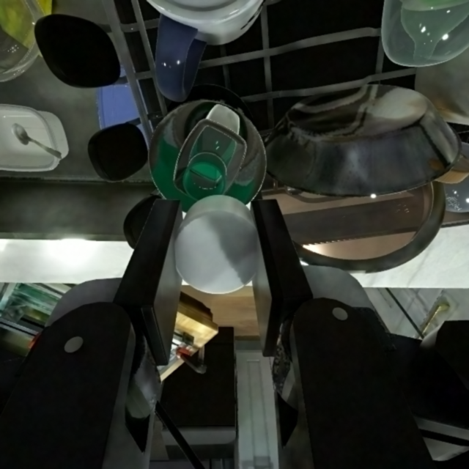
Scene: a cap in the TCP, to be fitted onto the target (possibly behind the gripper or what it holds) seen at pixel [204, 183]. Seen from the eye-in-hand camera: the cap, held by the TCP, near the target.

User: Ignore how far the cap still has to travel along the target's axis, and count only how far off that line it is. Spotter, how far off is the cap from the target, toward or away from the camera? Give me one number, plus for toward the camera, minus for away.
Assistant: +3 mm
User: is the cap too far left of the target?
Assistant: no
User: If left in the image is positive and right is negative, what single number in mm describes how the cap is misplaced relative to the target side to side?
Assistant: -8 mm
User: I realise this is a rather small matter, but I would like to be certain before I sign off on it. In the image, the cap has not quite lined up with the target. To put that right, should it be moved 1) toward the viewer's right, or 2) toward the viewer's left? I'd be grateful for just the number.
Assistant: 2
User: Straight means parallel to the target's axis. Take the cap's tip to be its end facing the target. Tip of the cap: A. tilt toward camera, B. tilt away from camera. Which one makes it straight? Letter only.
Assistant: A
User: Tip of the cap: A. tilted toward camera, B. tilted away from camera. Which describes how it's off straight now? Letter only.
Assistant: B
